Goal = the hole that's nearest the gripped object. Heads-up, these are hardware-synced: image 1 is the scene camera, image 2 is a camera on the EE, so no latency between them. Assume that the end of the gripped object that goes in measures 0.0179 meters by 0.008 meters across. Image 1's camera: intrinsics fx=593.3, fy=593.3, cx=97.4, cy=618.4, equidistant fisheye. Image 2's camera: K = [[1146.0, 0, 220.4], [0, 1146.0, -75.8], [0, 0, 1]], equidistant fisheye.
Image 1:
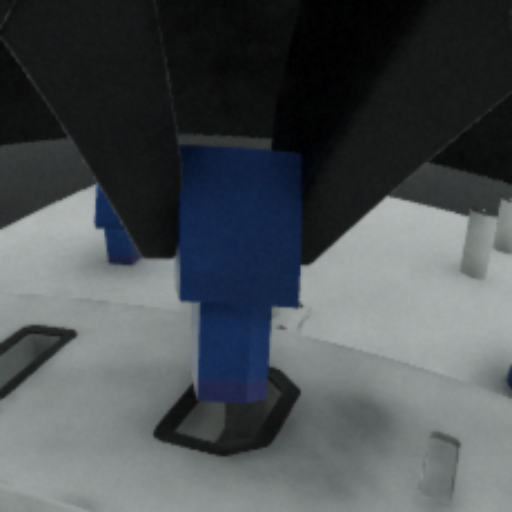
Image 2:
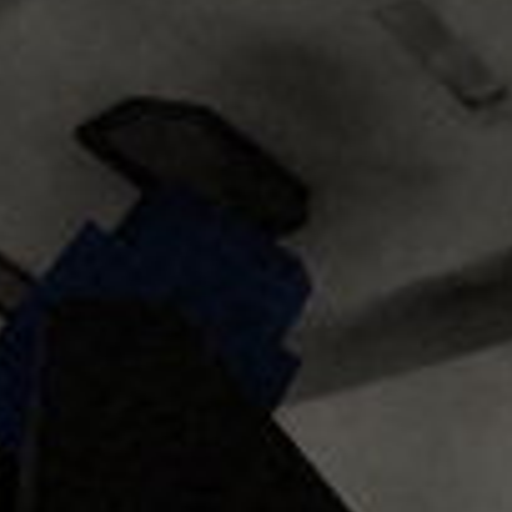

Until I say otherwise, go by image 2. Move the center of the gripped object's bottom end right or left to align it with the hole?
Left
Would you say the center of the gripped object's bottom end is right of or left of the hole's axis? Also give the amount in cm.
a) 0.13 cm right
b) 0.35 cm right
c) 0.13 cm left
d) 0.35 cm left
b
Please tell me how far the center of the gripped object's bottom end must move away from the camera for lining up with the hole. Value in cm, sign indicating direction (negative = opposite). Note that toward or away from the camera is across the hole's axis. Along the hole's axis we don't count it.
-0.25
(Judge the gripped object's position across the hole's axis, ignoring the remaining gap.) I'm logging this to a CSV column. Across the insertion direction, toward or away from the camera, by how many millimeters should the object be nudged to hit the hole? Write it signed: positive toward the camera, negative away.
2.5
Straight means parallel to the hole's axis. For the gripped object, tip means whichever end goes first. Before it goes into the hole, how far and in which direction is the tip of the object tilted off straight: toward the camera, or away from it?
7.7° away from the camera
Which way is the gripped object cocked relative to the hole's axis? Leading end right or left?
Right
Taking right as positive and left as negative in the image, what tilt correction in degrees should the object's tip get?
-17.0°
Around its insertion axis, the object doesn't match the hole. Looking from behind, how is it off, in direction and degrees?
Counter-clockwise by 25.0°
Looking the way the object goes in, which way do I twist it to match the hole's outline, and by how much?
Clockwise, 25.0°
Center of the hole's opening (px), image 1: (235, 403)
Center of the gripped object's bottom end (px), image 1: (225, 384)
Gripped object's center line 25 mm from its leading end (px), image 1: (229, 180)
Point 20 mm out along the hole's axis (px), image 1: (236, 261)
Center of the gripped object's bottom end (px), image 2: (227, 242)
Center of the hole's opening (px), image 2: (203, 174)
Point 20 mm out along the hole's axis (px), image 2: (161, 360)
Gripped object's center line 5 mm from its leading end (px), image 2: (203, 278)
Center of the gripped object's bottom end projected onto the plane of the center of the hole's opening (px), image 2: (236, 197)
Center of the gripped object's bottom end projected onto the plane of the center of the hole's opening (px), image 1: (225, 420)
